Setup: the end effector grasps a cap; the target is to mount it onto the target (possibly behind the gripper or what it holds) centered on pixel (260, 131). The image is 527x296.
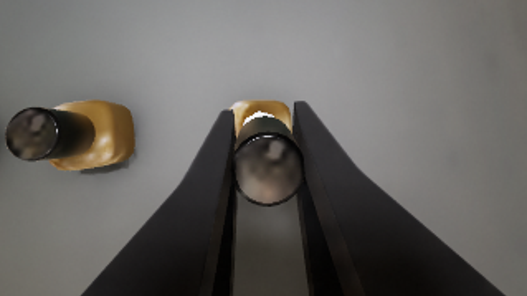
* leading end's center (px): (264, 143)
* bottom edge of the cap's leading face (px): (264, 172)
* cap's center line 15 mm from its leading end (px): (266, 155)
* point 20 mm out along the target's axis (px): (262, 130)
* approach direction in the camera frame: [-0.05, 0.16, 0.99]
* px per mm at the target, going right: 3.3
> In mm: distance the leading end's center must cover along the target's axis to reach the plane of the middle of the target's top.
Can't tell exactly from nearly end-on: about 1 to 15 mm. A look from the side would settle it.
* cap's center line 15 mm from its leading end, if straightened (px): (266, 144)
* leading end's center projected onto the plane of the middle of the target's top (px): (263, 143)
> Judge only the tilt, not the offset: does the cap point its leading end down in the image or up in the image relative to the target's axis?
up
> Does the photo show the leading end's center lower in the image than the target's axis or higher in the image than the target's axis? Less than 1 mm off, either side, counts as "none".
lower
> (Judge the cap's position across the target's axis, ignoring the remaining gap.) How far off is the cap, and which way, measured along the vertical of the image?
3.6 mm toward the bottom
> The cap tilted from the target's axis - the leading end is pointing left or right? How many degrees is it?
0°
